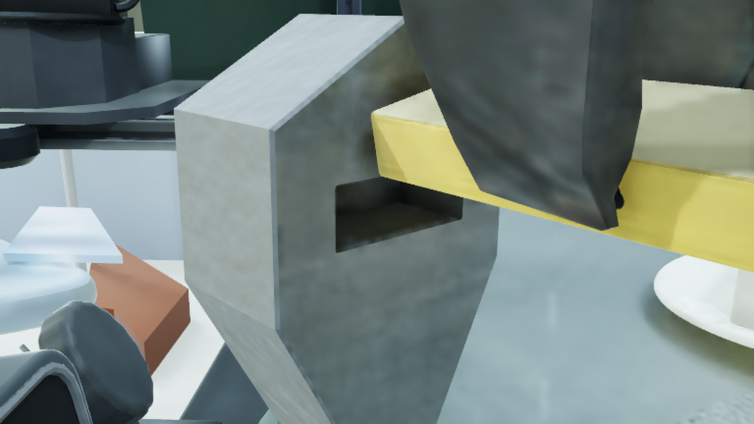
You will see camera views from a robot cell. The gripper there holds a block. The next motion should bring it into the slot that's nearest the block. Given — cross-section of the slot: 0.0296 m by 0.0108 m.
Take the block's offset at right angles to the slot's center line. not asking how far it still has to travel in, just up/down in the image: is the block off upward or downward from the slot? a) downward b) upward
b
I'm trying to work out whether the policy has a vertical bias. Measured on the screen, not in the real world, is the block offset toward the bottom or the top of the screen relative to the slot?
Top
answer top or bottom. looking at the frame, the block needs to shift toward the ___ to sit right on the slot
bottom
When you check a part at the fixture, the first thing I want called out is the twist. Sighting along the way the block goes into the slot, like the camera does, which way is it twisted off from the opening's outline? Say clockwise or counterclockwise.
counterclockwise
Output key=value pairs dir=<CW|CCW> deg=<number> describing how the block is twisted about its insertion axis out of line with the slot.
dir=CCW deg=12
